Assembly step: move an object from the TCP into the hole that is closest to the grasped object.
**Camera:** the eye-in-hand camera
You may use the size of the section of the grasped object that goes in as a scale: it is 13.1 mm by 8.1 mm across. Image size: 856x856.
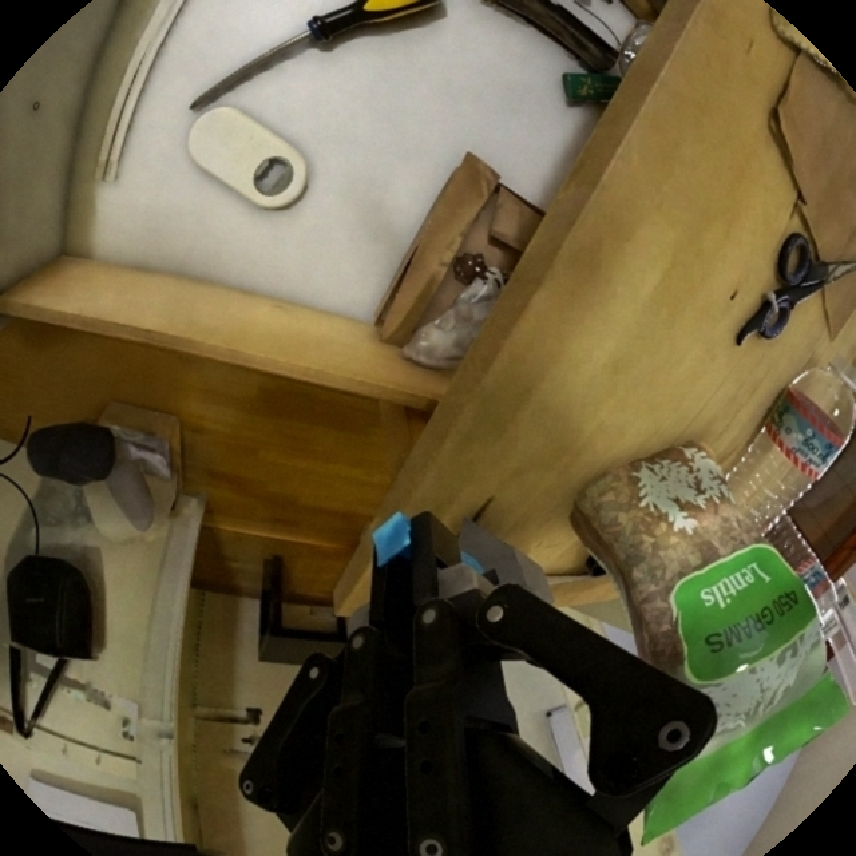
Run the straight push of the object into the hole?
No. Twist the object 14° clockwise, as seen from its back end. Shift the object 2.7 mm toward the viewer. Then guide it straight in.
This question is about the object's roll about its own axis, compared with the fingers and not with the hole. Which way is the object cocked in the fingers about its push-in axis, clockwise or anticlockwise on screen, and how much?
anticlockwise, 15°
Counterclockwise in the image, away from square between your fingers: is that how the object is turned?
Yes
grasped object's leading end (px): [469, 574]
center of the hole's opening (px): [484, 582]
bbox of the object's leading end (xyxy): [454, 559, 484, 590]
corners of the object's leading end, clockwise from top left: [454, 576], [476, 559], [484, 572], [462, 590]
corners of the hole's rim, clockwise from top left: [469, 580], [494, 567], [500, 584], [474, 596]
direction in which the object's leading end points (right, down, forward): [0.56, 0.54, 0.62]
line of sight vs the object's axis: 33°
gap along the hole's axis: 10.3 mm
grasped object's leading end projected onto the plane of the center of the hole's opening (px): [480, 580]
